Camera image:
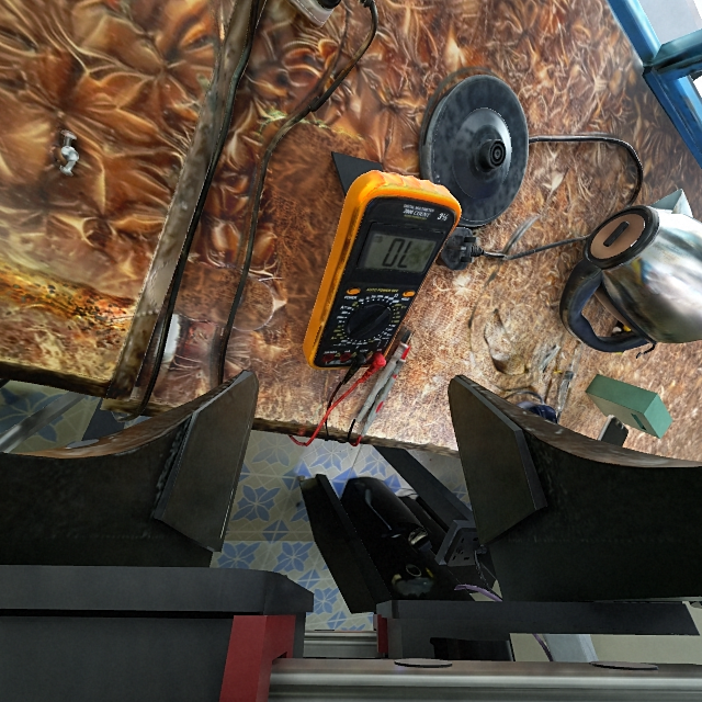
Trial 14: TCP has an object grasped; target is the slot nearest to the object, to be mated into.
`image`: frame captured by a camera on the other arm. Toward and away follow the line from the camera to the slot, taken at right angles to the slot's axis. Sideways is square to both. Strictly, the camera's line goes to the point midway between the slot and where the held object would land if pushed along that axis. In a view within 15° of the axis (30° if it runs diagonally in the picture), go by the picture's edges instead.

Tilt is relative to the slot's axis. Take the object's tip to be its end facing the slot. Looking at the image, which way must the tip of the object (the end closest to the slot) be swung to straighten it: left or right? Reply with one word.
right
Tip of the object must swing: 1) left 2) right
2
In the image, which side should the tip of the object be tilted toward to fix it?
Right
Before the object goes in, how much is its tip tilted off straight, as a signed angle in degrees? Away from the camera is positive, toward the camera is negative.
+3°
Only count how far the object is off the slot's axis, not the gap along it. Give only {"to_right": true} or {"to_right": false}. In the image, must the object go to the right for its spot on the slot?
{"to_right": true}
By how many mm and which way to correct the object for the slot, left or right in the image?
22.2 mm right
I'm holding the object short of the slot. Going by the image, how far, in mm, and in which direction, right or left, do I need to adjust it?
22.2 mm, right
